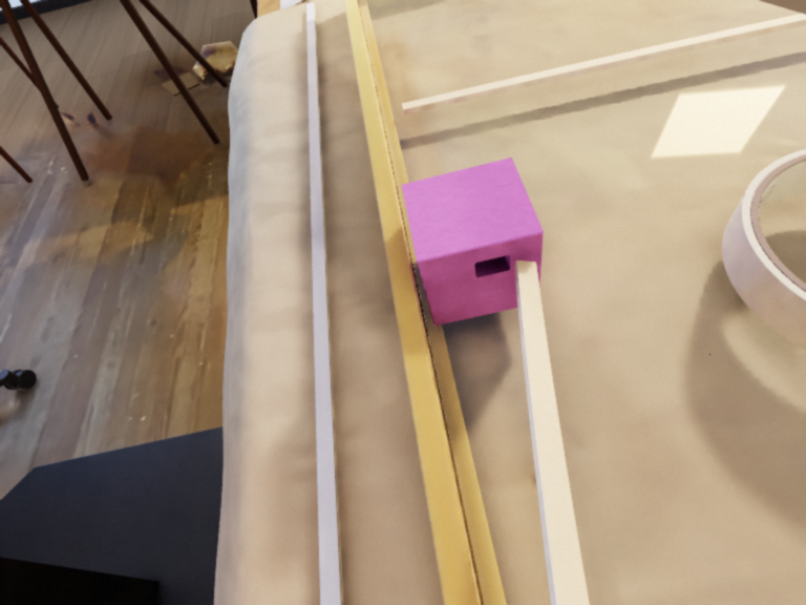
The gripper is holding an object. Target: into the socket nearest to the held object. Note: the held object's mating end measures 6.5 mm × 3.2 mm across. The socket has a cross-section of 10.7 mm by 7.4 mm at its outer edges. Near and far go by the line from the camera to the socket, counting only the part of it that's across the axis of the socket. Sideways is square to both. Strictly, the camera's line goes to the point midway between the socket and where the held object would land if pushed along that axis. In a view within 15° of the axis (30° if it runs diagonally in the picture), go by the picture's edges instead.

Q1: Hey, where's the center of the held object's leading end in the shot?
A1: [525, 264]
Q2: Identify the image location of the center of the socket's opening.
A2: [492, 266]
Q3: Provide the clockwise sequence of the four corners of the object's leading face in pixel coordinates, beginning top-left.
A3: [516, 260], [536, 261], [533, 269], [513, 268]
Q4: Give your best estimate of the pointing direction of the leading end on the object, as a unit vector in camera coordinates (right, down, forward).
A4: [0.06, -0.73, 0.68]
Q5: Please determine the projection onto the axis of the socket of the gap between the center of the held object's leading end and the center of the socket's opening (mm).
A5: 3
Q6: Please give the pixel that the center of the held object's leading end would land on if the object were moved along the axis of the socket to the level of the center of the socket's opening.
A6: [521, 256]
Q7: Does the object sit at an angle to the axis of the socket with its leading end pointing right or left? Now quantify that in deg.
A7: 7.7° right
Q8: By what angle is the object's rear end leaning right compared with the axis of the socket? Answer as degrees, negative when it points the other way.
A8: -7.7
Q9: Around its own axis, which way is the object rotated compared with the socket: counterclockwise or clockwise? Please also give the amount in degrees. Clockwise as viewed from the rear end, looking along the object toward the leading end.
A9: 14.0° clockwise
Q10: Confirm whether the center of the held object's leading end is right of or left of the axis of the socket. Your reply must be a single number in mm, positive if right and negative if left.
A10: +9
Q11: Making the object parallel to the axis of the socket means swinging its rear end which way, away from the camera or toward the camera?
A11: away
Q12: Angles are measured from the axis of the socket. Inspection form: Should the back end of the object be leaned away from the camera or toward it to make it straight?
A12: The back end should be leaned 10.0° away from the camera.
